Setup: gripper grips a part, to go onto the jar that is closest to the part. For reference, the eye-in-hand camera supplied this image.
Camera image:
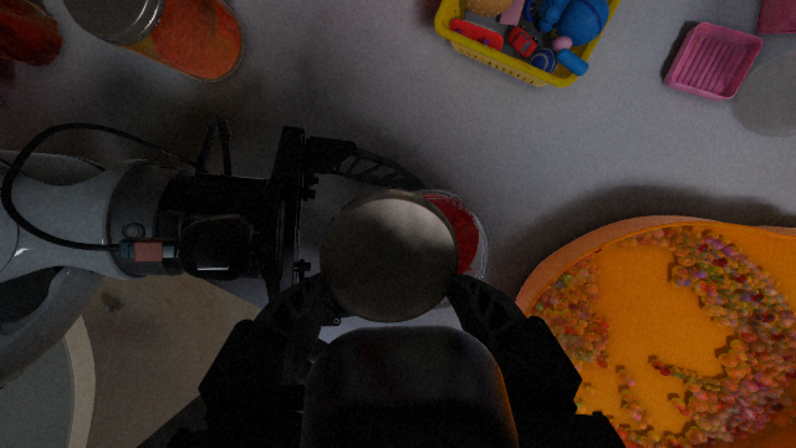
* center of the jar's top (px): (428, 252)
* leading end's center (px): (389, 257)
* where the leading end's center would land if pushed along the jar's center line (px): (395, 250)
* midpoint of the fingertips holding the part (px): (389, 282)
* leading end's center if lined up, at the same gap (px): (426, 259)
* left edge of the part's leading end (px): (320, 260)

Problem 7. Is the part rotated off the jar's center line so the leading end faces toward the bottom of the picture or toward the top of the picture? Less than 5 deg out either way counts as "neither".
up

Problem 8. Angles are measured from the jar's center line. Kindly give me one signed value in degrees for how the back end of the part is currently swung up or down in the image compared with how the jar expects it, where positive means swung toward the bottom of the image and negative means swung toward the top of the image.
+9°
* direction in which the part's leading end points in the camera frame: [-0.05, -0.29, 0.96]

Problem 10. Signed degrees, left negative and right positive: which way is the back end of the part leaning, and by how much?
+12°

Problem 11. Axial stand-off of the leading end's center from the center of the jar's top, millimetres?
Can't tell exactly from nearly end-on: probably 13 to 35 mm. A look from the side would settle it.
